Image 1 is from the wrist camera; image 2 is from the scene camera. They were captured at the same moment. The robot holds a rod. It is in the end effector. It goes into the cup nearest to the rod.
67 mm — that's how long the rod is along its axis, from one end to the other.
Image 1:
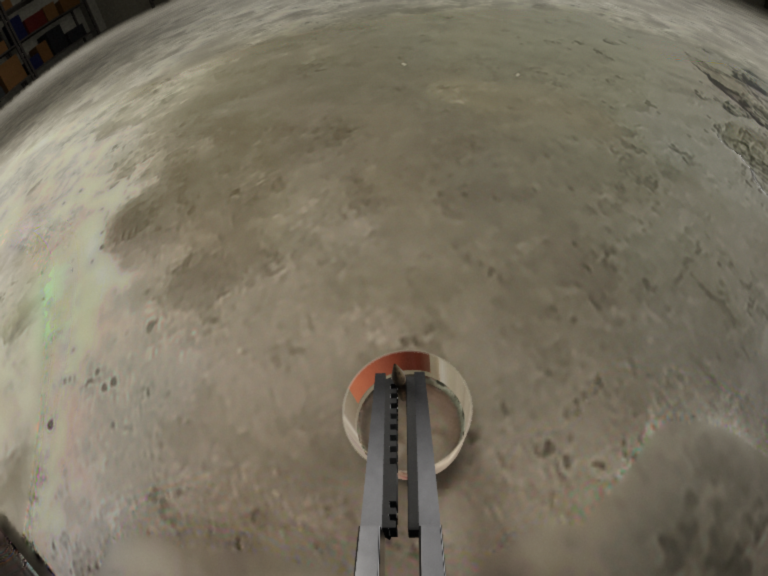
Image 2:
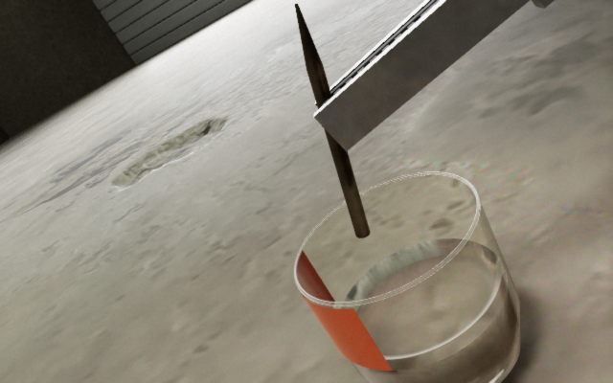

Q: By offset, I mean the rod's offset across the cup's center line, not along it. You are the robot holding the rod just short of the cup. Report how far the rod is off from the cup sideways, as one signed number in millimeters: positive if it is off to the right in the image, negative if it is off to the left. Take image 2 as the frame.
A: -5.0 mm
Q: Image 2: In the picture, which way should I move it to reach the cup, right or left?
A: right
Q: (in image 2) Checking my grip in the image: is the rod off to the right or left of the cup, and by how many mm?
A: Left, 5.0 mm
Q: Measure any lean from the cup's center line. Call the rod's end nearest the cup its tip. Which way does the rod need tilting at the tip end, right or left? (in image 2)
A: Right
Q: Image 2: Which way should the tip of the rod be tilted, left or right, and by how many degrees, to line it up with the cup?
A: Right, 12 degrees
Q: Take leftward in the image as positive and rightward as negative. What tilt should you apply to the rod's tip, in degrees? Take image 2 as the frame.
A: -12°
